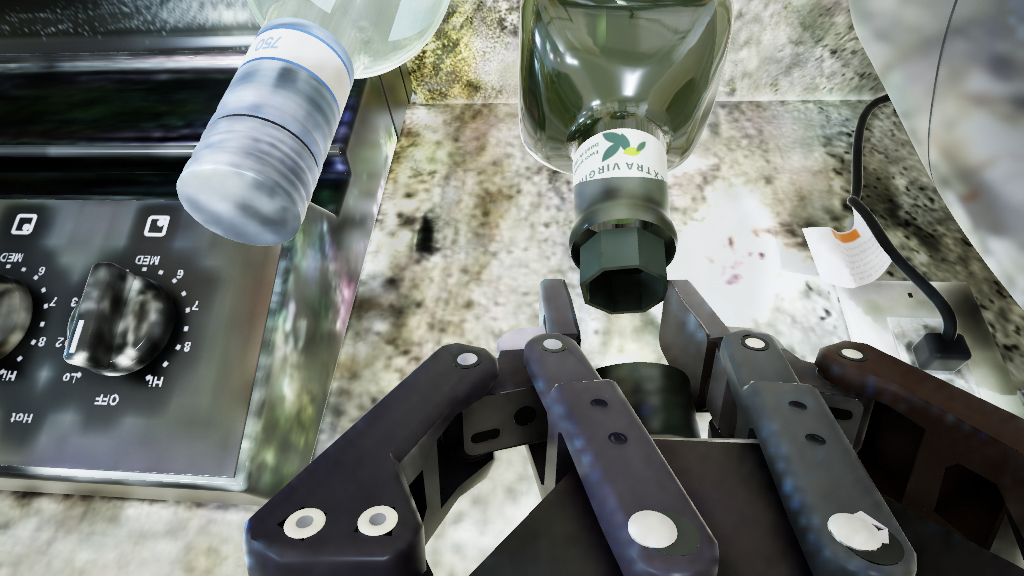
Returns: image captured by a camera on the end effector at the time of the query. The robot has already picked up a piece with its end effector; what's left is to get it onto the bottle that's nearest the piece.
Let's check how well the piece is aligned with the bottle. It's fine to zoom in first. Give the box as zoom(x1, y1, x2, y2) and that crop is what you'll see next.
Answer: zoom(510, 250, 760, 500)
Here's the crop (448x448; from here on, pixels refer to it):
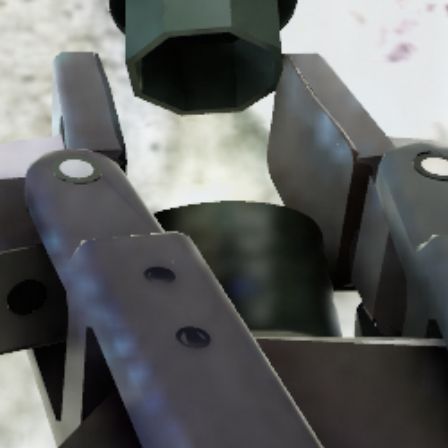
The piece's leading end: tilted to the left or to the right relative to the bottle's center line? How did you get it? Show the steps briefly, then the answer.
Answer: Leading end at (210, 246)
10 mm back along its center line: (219, 314)
If it were straight, that would be at (213, 313)
The difference has a component of 6.1 px to the right
At about 7.39 px/mm, that's 6.1 / 7.39 = 0.8 mm
Its back end leans asin(0.8 / 10) = 5° that way, so its leading end points to the left
Answer: Left
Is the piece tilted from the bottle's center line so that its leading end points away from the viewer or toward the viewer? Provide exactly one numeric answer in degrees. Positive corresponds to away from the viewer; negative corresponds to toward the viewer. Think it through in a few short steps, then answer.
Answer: If it were straight, the piece would be seen about 65° from end-on
It's seen about 68° from end-on
Its back end leans 68 - 65 = 3° away from the viewer, so its leading end points toward the viewer
Answer: -3
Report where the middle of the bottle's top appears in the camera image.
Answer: (204, 73)
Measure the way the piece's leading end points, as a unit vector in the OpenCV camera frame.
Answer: [-0.02, -0.84, 0.54]
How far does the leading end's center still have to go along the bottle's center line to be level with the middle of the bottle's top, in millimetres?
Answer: 29.8 mm
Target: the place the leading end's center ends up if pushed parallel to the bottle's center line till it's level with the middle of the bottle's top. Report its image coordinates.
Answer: (203, 74)
